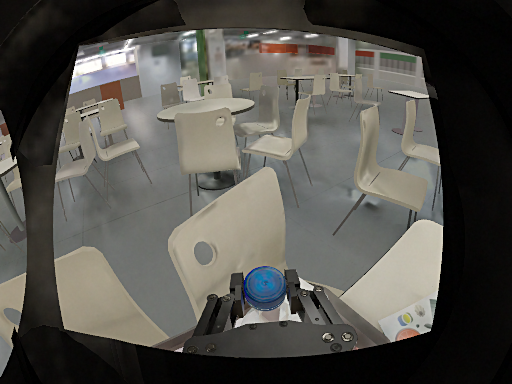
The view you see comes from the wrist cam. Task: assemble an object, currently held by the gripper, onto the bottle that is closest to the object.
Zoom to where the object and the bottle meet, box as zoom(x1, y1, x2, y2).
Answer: zoom(210, 260, 310, 360)
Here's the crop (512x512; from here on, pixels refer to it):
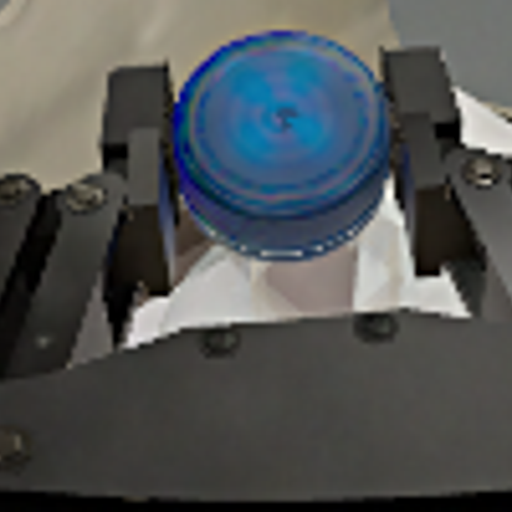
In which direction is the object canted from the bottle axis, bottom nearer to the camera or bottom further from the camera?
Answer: further
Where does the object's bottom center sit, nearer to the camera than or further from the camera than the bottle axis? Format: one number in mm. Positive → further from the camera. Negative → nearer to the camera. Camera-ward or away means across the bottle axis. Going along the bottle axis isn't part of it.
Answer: 1.5
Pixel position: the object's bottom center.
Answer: (283, 170)
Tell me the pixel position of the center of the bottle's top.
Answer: (326, 253)
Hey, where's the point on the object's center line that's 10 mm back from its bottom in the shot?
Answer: (282, 140)
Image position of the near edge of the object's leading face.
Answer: (282, 265)
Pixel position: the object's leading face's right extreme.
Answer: (388, 168)
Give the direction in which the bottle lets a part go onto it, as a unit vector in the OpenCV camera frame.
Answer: [0.04, 0.85, 0.53]
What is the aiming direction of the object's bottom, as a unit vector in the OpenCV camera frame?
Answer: [0.05, 0.77, 0.63]
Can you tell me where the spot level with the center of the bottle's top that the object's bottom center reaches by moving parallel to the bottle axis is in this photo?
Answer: (285, 246)
